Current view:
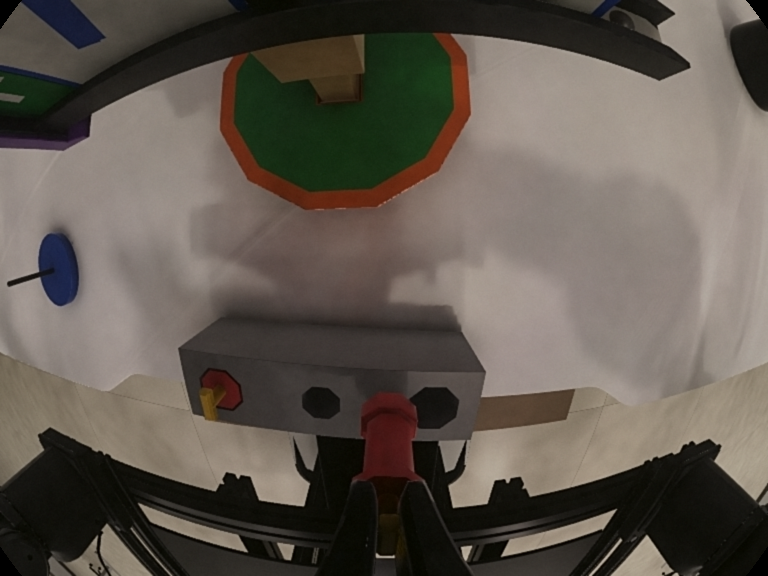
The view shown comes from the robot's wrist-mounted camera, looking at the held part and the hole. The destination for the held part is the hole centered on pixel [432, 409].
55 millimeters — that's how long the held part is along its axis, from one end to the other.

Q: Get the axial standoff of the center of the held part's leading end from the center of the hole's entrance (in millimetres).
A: 13
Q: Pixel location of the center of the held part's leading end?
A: (388, 412)
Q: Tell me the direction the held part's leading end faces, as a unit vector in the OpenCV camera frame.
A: [0.01, -0.24, 0.97]
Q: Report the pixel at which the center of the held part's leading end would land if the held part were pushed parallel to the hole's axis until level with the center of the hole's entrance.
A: (388, 393)
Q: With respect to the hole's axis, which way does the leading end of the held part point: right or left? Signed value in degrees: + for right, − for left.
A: +1
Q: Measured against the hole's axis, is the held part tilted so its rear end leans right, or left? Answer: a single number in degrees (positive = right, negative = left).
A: -1
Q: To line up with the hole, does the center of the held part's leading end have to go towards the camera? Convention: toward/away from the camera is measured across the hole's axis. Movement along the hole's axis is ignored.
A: No
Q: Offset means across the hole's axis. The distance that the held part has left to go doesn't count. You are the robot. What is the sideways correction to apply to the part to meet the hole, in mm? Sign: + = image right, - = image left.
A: +17 mm
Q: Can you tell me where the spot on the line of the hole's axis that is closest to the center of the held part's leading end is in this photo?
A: (437, 428)
